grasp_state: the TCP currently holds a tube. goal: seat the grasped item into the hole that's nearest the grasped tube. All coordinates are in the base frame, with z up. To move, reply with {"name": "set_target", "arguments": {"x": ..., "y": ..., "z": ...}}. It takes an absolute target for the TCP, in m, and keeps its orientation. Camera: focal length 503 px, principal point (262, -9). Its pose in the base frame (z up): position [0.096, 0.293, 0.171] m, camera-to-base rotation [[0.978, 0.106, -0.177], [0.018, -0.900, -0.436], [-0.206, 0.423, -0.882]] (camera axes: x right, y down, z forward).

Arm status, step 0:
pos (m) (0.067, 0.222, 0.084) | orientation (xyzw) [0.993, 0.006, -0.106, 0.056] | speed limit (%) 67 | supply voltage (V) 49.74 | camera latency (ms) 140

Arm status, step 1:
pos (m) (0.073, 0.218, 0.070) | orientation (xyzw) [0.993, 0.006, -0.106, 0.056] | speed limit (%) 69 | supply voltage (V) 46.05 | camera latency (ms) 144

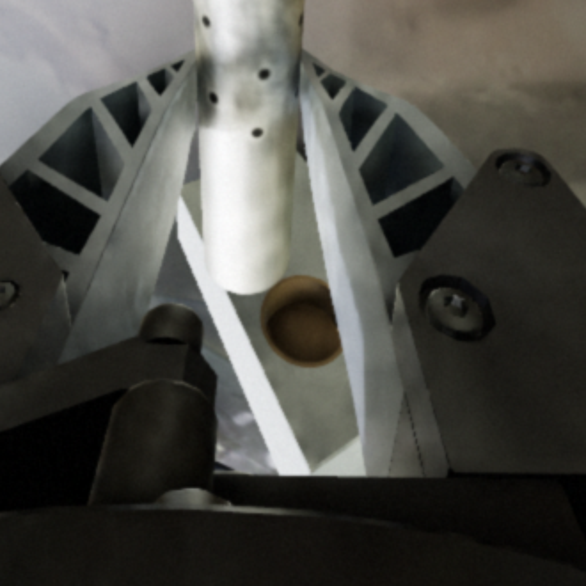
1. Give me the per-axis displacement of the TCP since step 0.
(0.006, -0.004, -0.014)
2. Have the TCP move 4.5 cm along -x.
{"name": "set_target", "arguments": {"x": 0.028, "y": 0.218, "z": 0.070}}
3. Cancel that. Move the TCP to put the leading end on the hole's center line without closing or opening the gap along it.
{"name": "set_target", "arguments": {"x": 0.090, "y": 0.218, "z": 0.062}}
